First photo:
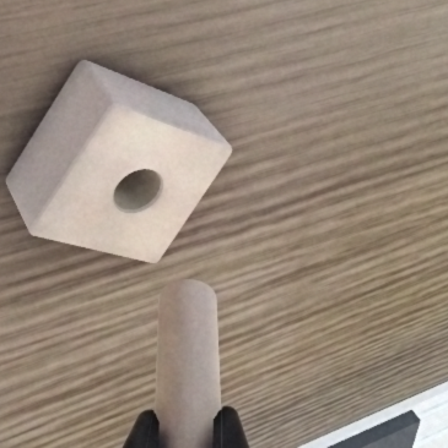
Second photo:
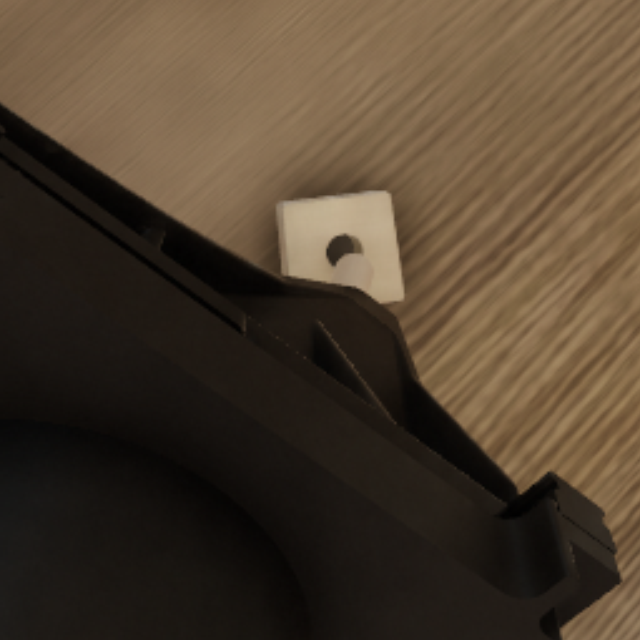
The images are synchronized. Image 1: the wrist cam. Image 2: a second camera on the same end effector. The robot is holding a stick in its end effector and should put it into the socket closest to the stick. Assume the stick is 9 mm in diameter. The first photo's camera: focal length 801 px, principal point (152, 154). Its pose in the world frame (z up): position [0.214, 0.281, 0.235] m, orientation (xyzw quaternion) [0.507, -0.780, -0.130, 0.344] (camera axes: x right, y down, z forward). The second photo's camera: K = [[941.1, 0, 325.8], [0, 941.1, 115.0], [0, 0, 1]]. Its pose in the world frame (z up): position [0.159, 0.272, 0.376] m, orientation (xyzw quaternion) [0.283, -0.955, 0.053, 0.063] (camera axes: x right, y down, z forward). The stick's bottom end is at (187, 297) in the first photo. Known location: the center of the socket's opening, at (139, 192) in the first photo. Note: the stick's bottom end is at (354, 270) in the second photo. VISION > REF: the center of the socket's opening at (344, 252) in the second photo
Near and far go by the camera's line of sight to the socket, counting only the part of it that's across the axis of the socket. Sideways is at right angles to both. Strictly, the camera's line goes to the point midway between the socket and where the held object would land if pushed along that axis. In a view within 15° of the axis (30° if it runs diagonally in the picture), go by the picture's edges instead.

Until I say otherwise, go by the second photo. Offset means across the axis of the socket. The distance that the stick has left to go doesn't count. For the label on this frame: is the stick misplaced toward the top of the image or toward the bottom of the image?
Bottom

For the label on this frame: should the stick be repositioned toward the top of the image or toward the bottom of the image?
Top

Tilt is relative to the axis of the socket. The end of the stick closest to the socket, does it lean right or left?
It leans right.

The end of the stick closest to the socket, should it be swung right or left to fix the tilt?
It should be swung left.

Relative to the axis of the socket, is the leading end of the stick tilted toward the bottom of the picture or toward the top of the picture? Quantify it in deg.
up, 18.1 deg

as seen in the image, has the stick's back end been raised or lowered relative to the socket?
it's been lowered.
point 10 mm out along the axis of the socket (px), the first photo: (162, 226)
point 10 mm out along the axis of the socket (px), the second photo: (351, 255)
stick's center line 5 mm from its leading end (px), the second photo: (351, 279)
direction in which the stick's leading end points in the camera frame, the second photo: [0.16, -0.25, 0.95]
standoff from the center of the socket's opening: 26 mm
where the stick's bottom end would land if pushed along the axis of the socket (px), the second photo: (336, 260)
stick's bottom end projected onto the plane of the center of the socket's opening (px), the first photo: (123, 197)

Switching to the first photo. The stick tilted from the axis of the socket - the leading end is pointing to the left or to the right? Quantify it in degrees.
right, 24.1 deg
